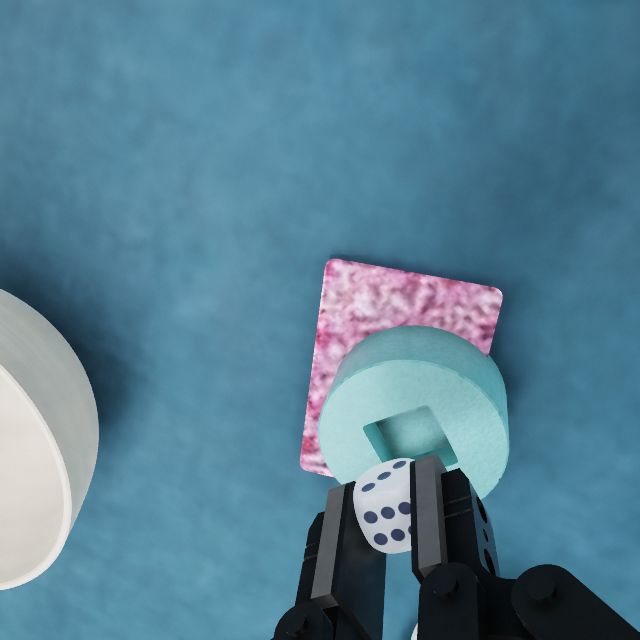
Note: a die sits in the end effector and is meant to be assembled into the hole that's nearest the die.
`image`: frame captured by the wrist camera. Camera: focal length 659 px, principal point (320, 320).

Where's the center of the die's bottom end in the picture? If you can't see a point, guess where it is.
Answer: (400, 486)
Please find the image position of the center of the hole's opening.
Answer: (410, 444)
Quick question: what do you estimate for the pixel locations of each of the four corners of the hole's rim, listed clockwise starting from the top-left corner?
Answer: (360, 426), (428, 403), (460, 462), (393, 482)
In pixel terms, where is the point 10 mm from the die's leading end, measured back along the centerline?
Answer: (396, 506)
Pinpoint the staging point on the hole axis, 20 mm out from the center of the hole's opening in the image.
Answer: (403, 487)
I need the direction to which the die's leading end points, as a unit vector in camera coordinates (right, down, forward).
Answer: [0.20, -0.28, 0.94]
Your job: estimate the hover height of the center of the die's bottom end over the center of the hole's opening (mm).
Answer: 20.2
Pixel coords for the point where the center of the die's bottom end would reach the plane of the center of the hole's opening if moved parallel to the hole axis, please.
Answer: (407, 443)
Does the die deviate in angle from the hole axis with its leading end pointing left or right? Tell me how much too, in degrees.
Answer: 0°
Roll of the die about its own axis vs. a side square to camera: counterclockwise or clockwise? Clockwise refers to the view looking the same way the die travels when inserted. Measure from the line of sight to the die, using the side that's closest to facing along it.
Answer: Counterclockwise
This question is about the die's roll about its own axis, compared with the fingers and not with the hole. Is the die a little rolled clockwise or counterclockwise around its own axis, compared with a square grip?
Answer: Clockwise
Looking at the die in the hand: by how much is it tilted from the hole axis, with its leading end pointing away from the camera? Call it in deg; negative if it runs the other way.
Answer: 9
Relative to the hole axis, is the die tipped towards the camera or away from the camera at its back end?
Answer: Towards
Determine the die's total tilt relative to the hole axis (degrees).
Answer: 9
